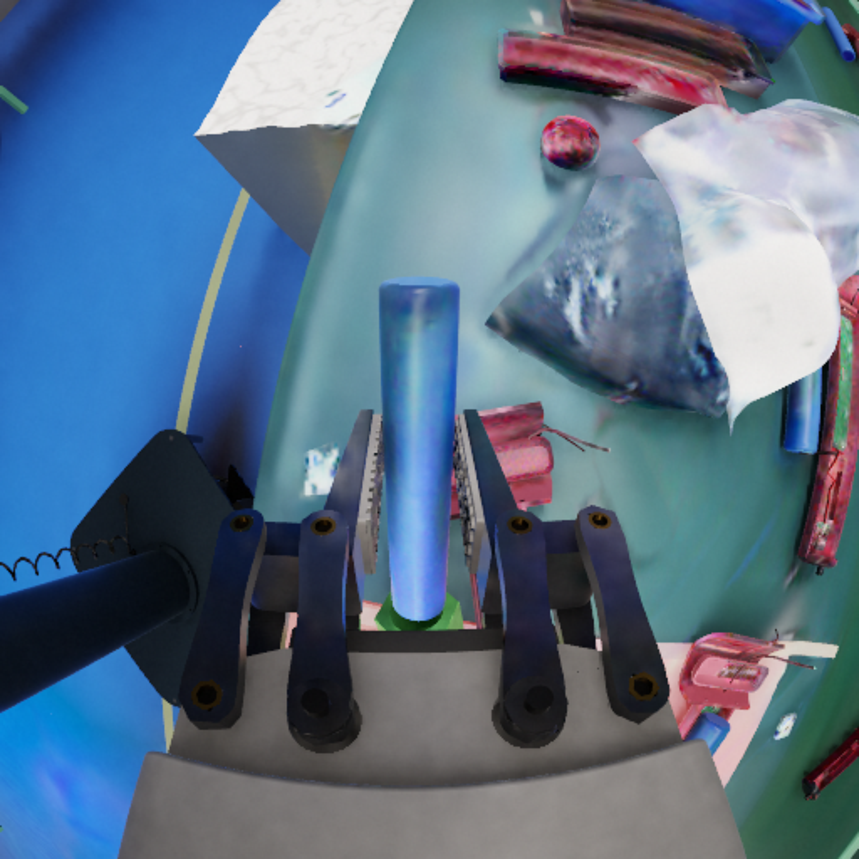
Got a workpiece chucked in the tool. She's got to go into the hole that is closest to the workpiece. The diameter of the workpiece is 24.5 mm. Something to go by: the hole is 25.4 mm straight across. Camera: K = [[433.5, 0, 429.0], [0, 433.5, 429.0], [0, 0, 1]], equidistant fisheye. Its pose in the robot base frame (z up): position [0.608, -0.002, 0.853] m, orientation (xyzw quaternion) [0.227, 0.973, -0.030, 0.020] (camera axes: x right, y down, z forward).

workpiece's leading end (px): (418, 602)
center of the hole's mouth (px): (416, 610)
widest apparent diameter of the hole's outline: 55 px
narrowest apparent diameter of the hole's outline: 41 px
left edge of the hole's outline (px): (389, 617)
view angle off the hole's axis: 39 degrees
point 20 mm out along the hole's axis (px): (408, 583)
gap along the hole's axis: 0.27 cm
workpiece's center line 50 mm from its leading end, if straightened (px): (397, 523)
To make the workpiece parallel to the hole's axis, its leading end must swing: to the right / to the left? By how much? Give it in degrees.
right, 9 degrees
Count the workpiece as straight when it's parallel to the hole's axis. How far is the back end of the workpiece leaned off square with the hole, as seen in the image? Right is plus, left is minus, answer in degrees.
9°
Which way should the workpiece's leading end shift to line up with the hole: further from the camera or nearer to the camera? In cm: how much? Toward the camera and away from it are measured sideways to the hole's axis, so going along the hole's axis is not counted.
nearer, 0.19 cm
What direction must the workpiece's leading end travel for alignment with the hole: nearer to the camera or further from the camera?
nearer
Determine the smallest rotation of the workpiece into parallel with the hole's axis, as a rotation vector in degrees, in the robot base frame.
[2, 5, 8]
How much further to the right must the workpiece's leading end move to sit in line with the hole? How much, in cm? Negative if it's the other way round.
-0.21
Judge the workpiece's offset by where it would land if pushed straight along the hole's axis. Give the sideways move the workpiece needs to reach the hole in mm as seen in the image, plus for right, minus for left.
-2.1 mm
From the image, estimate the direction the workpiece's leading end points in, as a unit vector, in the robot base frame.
[0.41, 0.75, -0.51]
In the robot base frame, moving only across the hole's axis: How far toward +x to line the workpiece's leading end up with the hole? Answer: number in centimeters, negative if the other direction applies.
0.20
